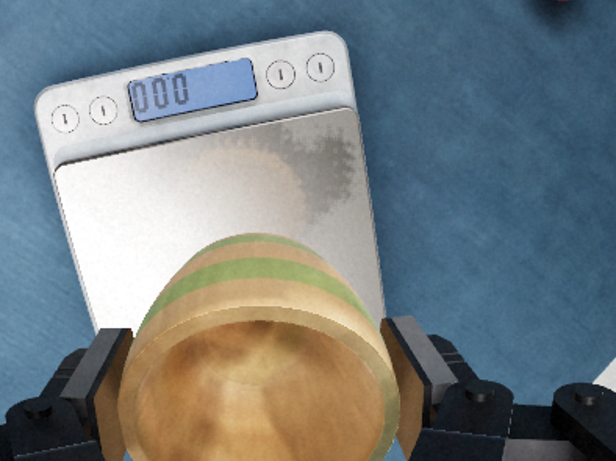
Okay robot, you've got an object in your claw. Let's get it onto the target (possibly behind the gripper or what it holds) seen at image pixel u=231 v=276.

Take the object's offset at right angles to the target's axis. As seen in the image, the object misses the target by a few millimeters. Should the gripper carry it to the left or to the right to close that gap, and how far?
To the left, 6 mm
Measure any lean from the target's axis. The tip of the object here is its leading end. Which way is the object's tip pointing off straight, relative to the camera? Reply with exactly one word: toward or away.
toward
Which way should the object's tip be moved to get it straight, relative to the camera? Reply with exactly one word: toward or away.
away
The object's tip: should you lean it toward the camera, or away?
away
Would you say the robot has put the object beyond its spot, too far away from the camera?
No
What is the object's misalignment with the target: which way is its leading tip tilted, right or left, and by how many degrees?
Right, 4.0 degrees
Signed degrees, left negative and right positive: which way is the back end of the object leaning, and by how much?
-4.0°
